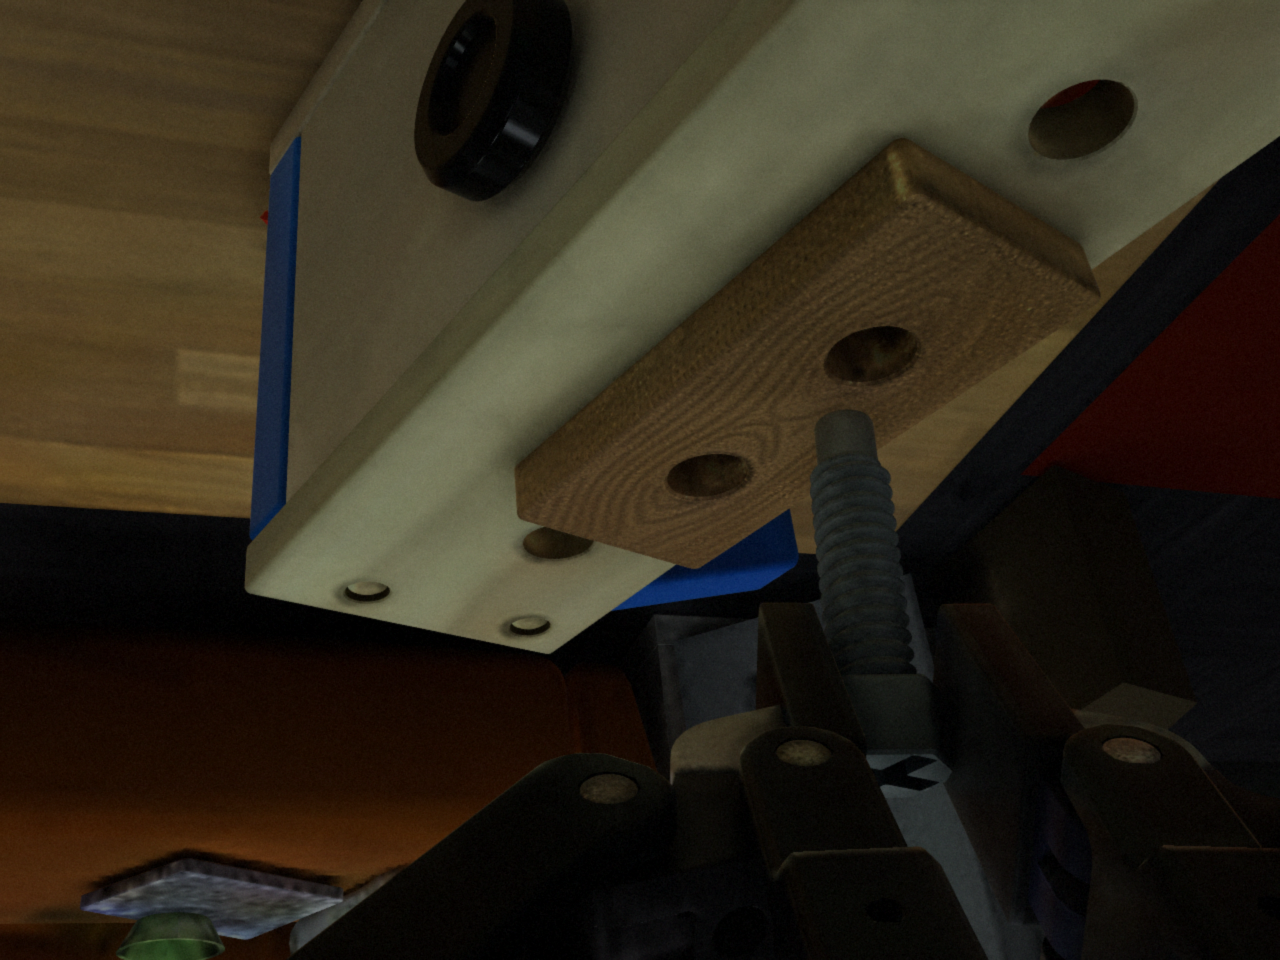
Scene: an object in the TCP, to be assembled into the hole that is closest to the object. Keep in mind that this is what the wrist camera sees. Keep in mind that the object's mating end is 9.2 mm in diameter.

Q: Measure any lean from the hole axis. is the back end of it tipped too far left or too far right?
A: left
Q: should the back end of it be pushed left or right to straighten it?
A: right
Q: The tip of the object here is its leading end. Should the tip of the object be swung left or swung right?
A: It should be swung left.
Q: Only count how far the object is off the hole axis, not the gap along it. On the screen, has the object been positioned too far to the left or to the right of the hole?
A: It has been positioned too far to the left.
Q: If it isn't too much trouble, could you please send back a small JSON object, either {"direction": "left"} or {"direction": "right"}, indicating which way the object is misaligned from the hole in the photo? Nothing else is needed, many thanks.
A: {"direction": "left"}
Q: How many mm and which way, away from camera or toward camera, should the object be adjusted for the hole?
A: 3.3 mm toward the camera.
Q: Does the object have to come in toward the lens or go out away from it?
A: in
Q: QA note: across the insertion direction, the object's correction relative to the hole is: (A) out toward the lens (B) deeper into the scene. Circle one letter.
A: A
